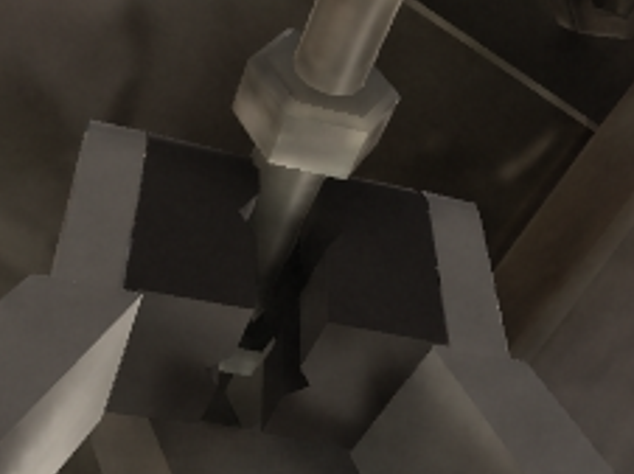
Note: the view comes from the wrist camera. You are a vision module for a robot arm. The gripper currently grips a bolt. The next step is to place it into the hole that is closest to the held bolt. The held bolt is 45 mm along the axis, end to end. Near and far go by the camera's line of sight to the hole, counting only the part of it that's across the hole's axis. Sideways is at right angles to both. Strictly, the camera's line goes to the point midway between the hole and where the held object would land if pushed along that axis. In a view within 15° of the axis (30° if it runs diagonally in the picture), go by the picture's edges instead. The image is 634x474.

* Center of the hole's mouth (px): x=223, y=373
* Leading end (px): x=220, y=327
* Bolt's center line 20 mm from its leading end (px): x=277, y=193
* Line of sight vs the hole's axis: 32°
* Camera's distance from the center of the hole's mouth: 9.9 cm
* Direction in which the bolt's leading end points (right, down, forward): [-0.29, 0.74, 0.61]
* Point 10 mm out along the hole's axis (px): x=248, y=323
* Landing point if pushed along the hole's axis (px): x=204, y=363
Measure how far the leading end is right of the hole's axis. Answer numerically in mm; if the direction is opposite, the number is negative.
-2.3
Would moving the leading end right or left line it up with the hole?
Right
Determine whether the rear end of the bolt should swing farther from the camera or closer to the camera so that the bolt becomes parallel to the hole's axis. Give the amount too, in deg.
4° closer
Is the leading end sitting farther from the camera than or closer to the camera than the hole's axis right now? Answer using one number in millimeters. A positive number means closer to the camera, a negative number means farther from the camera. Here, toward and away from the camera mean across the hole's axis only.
-0.1
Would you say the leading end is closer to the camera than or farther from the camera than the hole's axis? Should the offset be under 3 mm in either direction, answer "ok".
ok
